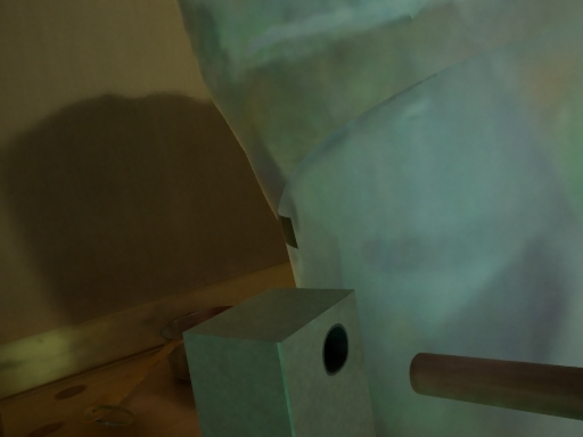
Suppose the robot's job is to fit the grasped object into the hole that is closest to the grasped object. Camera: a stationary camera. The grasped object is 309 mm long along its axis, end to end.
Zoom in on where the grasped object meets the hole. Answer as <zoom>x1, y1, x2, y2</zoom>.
<zoom>233, 87, 583, 437</zoom>
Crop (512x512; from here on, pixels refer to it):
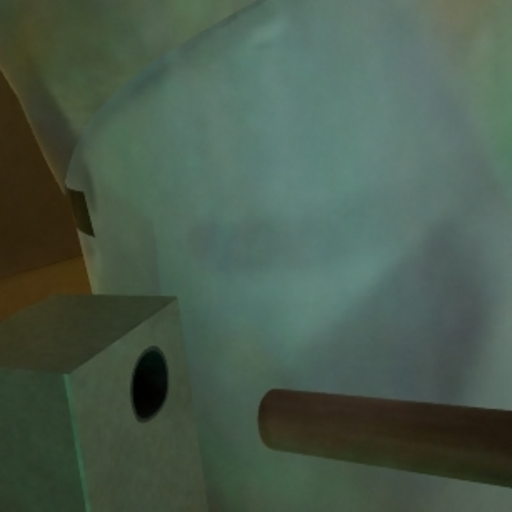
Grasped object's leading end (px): (262, 418)
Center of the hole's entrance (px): (150, 385)
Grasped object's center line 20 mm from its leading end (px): (379, 431)
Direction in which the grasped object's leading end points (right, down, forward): [-0.83, 0.08, 0.55]
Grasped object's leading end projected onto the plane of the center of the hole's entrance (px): (148, 404)
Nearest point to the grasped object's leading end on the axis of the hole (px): (263, 397)
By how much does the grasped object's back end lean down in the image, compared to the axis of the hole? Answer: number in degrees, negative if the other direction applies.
-1
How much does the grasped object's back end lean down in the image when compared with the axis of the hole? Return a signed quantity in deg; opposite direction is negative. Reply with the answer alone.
-1
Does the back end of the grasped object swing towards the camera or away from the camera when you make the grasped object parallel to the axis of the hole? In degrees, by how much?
1 deg towards
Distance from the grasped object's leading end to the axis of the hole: 3.8 mm
